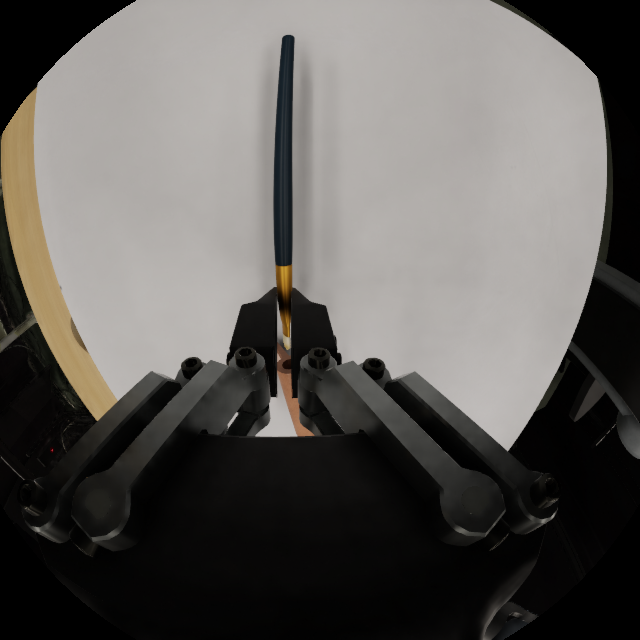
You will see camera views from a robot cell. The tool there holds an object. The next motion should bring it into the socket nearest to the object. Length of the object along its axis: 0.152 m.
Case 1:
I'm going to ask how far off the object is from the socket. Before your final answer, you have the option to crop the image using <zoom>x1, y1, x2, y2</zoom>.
<zoom>250, 280, 350, 380</zoom>
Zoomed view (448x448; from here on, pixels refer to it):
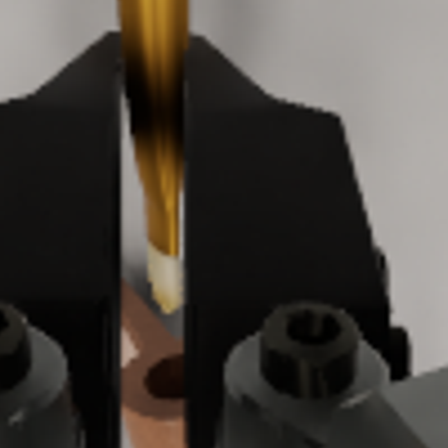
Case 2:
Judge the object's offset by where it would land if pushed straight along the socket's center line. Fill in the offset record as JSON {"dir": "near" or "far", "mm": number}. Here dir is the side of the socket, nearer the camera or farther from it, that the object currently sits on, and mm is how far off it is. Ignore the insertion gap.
{"dir": "far", "mm": 1.8}
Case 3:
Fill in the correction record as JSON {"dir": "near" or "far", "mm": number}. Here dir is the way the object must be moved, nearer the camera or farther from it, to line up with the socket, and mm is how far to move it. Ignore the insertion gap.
{"dir": "near", "mm": 1.8}
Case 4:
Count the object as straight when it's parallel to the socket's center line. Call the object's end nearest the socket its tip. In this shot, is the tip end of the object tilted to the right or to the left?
It's tilted to the left.
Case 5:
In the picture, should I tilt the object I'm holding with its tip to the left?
No
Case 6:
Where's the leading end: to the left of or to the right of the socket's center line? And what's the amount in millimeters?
0.3 mm right
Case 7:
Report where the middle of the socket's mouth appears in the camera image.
[179, 376]
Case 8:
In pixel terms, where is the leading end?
[166, 310]
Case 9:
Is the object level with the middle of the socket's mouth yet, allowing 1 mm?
No
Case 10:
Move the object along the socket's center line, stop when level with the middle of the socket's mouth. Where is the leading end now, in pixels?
[180, 367]
